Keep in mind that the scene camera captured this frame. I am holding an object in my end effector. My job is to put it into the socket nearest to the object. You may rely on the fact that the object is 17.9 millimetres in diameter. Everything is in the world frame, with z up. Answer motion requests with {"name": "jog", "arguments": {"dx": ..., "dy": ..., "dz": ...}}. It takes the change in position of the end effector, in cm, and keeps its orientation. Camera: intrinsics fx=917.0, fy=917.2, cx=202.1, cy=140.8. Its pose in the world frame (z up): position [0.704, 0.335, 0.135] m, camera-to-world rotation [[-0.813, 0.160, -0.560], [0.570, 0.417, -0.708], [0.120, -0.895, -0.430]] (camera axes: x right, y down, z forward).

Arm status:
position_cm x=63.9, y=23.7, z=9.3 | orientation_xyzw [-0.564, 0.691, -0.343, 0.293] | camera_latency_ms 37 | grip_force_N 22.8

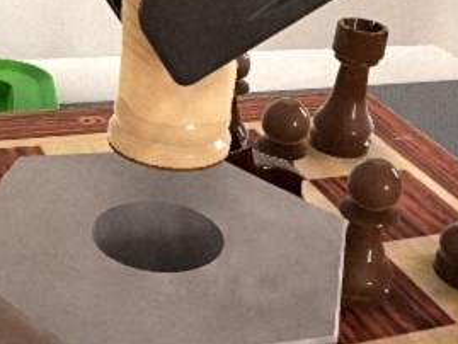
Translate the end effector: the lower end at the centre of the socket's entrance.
{"name": "jog", "arguments": {"dx": 0.7, "dy": 0.9, "dz": -0.9}}

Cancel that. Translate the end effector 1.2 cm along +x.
{"name": "jog", "arguments": {"dx": 1.2, "dy": 0.0, "dz": 0.0}}
